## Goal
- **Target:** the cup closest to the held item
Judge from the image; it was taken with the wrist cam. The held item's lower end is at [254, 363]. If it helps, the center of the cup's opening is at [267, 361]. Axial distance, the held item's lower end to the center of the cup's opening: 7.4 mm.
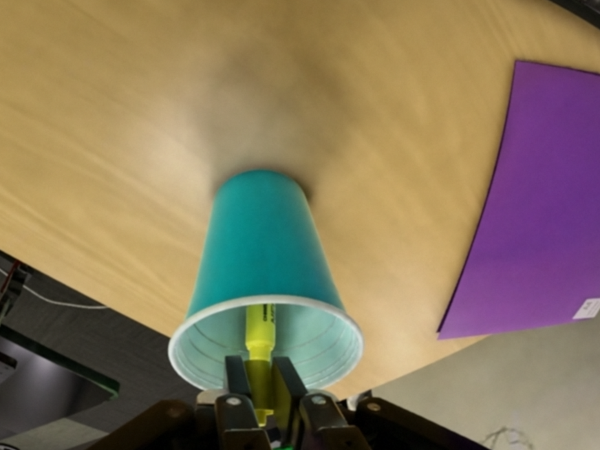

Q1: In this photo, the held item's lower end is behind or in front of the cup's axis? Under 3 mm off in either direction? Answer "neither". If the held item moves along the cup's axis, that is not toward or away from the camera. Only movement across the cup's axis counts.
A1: in front
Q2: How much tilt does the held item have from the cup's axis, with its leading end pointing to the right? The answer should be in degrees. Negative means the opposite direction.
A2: -1
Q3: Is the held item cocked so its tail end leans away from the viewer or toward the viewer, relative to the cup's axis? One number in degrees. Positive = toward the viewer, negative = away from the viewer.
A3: -14
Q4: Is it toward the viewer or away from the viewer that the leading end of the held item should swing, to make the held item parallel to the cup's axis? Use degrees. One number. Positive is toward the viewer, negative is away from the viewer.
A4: -14
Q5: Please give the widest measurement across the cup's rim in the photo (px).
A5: 186
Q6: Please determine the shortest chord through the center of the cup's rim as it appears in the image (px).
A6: 94
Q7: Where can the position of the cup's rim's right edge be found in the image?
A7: [359, 357]
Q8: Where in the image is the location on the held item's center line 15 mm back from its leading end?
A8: [255, 396]
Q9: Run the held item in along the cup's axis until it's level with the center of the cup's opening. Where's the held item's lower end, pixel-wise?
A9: [254, 349]
